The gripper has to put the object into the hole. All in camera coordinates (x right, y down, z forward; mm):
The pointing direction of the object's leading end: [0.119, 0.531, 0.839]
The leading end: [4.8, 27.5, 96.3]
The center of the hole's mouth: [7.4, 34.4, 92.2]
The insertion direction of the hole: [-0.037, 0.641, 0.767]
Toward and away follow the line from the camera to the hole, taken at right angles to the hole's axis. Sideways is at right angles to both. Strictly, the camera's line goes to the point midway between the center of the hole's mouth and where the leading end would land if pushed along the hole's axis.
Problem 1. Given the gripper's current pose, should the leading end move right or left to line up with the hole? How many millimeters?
right, 4.5 mm
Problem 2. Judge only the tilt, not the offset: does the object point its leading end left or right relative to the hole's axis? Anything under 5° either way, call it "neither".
right
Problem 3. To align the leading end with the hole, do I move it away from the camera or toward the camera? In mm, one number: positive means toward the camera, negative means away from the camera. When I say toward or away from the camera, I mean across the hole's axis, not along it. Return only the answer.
7.0
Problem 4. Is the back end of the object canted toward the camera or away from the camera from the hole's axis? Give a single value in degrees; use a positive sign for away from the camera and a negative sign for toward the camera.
-10
